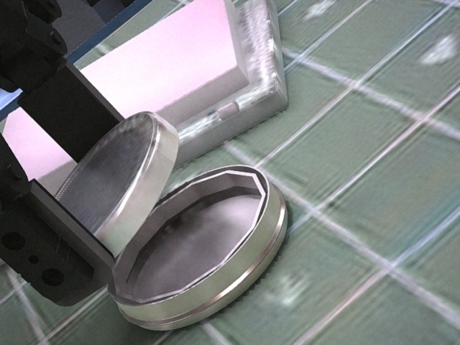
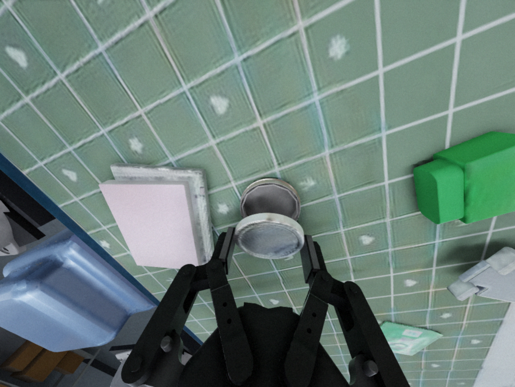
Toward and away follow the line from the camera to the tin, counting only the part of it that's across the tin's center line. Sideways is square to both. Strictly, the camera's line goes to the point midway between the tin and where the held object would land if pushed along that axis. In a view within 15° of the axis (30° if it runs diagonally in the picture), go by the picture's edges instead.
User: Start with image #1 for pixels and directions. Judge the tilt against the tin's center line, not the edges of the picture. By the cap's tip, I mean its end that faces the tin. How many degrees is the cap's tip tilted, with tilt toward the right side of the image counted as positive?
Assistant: 14°
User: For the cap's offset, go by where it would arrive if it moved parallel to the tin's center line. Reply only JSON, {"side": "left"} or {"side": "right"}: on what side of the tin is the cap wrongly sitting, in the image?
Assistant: {"side": "left"}
